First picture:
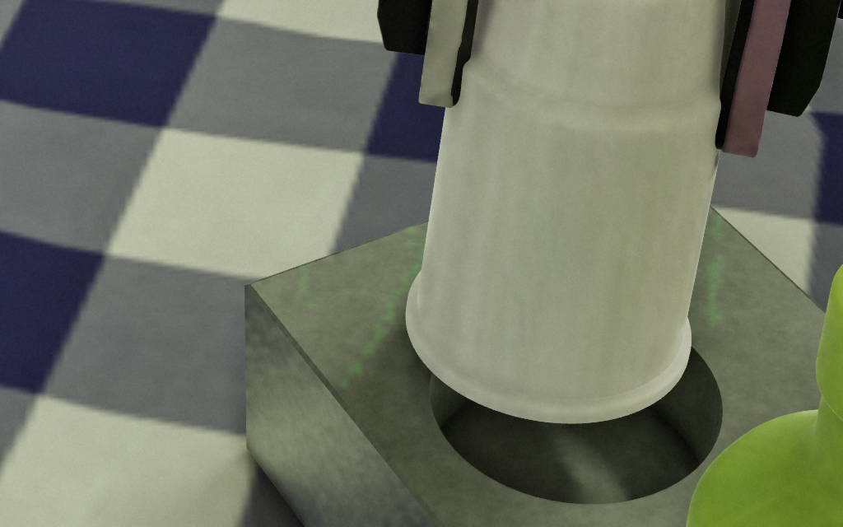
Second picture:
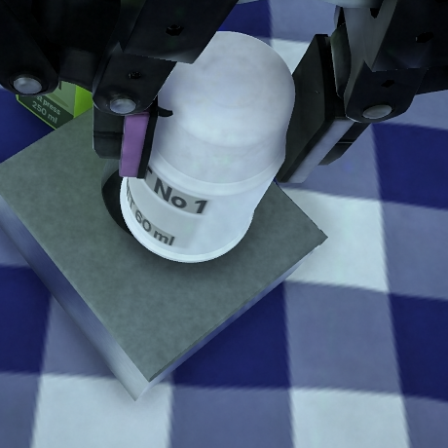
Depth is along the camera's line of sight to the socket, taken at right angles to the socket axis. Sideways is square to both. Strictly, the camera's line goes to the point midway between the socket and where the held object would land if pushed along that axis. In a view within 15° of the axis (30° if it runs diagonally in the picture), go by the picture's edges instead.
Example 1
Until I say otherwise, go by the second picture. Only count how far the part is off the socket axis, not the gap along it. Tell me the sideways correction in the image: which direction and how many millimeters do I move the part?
Left, 8 mm

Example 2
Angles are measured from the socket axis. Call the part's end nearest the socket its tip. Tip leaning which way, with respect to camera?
Away from the camera.

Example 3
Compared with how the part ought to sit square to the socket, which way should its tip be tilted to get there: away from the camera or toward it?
Toward it

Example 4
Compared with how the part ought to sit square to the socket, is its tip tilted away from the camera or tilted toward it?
Away from the camera

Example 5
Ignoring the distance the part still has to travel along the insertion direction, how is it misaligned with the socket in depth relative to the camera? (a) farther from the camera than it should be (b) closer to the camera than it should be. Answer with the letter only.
b

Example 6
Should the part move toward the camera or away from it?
away
